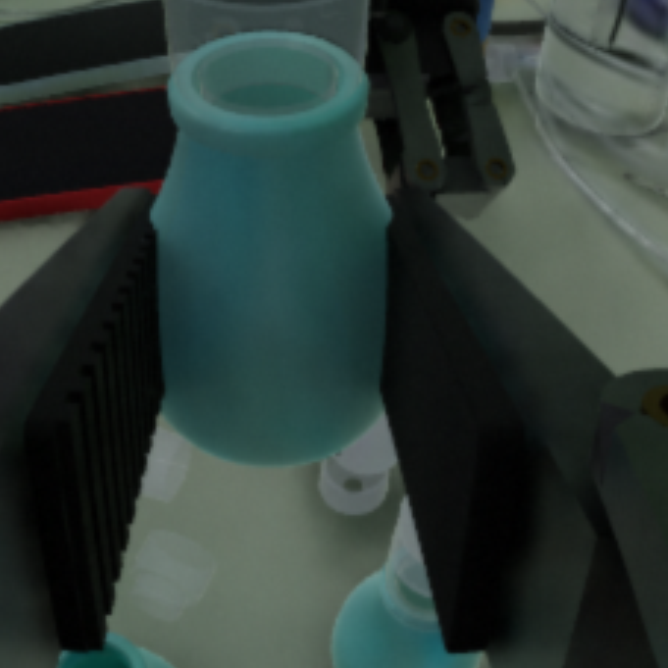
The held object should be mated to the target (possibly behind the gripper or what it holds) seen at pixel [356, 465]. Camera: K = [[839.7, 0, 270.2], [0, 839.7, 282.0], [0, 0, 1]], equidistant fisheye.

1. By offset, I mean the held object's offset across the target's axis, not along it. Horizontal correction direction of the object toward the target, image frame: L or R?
L
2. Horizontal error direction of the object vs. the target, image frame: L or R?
R
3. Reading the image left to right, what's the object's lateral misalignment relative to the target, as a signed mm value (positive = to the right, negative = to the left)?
+2 mm
